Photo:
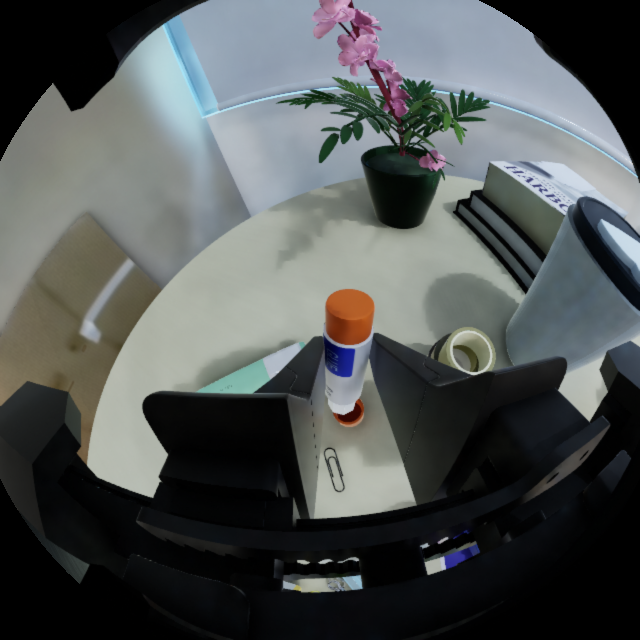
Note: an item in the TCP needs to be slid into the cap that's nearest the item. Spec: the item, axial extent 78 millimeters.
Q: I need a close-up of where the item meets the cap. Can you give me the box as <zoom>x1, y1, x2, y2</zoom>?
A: <zoom>290, 330, 390, 430</zoom>
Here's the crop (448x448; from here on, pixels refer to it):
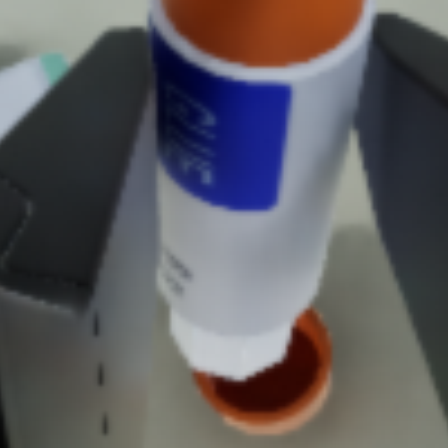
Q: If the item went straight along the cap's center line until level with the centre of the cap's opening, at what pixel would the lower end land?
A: (243, 348)
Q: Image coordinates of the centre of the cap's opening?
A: (260, 355)
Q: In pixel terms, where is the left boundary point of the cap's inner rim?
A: (200, 358)
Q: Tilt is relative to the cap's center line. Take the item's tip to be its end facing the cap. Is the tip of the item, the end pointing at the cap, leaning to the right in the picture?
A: No
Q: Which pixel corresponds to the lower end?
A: (232, 324)
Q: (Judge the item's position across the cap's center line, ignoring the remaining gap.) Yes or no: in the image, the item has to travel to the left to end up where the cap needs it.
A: No
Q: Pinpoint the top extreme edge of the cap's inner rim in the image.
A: (258, 297)
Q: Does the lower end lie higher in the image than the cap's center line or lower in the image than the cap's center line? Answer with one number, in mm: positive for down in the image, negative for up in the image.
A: -1.2
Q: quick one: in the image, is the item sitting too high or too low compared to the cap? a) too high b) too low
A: a
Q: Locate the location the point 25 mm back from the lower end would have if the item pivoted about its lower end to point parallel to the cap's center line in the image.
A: (214, 282)
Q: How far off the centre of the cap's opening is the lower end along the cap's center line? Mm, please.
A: Unclear when looking along the axis: about 9 to 27 mm. A look from the side would help.
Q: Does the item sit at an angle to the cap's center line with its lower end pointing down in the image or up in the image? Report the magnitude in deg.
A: 15.4° down
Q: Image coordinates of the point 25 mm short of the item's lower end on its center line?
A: (241, 228)
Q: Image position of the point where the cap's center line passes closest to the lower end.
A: (252, 332)
